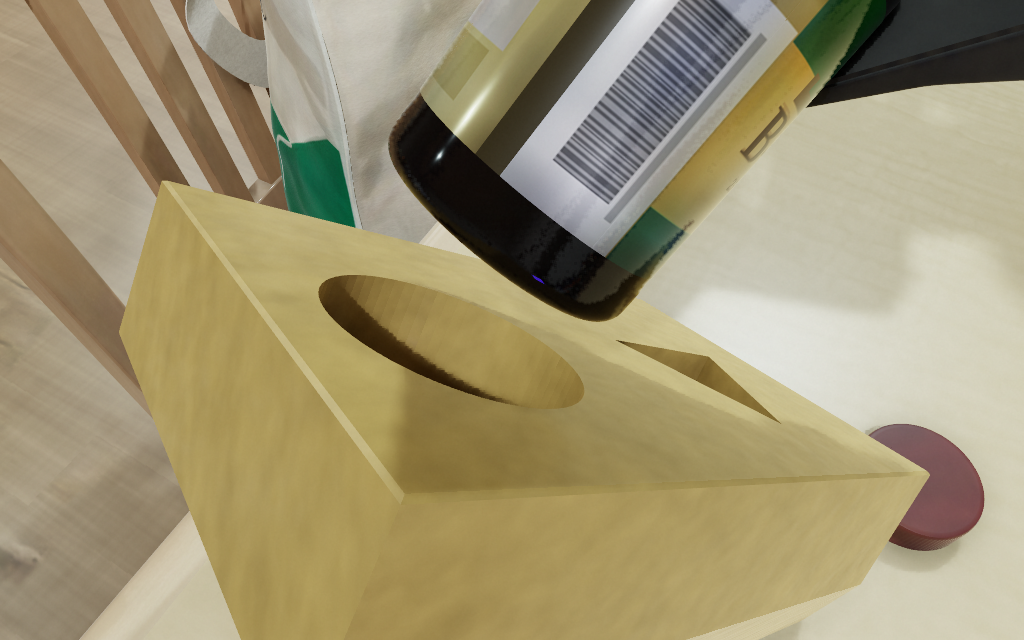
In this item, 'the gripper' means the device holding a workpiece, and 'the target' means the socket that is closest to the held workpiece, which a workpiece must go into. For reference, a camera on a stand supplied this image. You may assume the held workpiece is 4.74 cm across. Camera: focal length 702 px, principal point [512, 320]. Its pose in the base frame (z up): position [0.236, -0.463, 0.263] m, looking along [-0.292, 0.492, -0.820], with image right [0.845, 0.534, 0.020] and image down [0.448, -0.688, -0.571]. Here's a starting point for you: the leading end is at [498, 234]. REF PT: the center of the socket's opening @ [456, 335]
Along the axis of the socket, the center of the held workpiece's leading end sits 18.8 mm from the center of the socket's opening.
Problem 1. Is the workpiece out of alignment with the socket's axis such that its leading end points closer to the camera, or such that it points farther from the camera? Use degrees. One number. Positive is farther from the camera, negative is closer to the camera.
+4
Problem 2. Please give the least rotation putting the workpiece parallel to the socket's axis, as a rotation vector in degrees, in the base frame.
[2, -11, 11]
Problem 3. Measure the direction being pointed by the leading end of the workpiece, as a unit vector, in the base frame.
[-0.28, -0.69, -0.67]
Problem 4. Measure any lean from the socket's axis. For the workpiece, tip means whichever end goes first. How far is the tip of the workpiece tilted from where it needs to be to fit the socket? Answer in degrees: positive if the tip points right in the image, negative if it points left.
-16°
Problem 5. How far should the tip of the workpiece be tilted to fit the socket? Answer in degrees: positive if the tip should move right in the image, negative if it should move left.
+16°
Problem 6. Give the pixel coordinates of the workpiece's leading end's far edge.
[510, 212]
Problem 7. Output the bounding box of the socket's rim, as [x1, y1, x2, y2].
[319, 275, 584, 408]
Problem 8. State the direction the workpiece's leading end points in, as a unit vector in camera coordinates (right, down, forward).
[-0.62, 0.73, 0.29]
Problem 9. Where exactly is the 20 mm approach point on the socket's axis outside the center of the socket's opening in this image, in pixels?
[500, 227]
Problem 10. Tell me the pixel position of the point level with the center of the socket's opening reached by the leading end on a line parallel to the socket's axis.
[457, 334]
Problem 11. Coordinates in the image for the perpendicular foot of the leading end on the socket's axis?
[498, 234]
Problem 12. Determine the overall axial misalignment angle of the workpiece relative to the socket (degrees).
16°
